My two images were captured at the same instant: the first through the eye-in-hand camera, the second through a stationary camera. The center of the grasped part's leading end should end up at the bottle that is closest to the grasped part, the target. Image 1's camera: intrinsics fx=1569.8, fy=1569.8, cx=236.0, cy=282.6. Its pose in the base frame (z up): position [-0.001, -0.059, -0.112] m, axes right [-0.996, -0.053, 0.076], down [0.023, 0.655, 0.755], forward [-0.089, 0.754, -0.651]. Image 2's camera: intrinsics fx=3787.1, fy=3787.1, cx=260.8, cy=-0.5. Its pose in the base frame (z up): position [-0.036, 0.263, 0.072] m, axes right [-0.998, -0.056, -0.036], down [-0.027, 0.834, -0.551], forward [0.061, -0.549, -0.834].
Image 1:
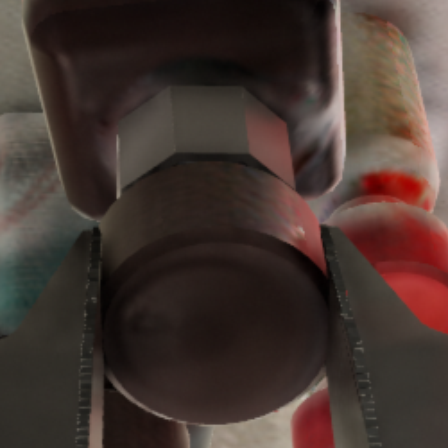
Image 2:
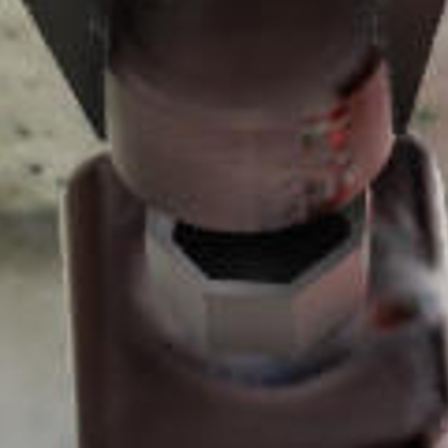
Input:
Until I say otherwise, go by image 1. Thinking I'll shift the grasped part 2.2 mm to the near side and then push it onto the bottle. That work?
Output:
Not yet. That move goes the wrong way. Swing the grasped part's rear end 14° to the far side, pivoting on its leading end. Shift the grasped part 2.2 mm to the far side. Then push it straight on.

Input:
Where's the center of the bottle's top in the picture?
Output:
(206,215)

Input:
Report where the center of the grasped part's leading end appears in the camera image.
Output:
(208,259)

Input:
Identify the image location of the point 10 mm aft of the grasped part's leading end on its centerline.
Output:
(212,310)

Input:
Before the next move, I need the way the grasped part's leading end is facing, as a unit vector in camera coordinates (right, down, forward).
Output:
[-0.06, -0.58, 0.81]

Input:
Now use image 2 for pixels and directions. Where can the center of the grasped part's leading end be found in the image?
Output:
(251,131)

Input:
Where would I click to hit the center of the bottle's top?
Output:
(257,199)

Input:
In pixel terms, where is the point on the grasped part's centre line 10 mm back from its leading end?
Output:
(245,54)

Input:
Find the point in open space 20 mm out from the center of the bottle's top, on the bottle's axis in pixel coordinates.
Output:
(249,89)

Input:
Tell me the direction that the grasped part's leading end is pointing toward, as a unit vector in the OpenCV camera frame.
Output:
[0.05, 0.73, 0.68]

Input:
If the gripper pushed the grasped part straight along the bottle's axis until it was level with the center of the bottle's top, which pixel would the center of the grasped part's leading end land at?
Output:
(255,180)

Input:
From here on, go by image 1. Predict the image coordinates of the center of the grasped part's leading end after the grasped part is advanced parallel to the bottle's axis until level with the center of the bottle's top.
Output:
(203,203)

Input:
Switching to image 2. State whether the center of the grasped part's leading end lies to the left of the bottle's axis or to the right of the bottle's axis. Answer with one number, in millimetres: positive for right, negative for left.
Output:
-0.1

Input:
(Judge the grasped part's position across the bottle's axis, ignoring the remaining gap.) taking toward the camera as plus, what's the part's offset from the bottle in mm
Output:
-2.2 mm
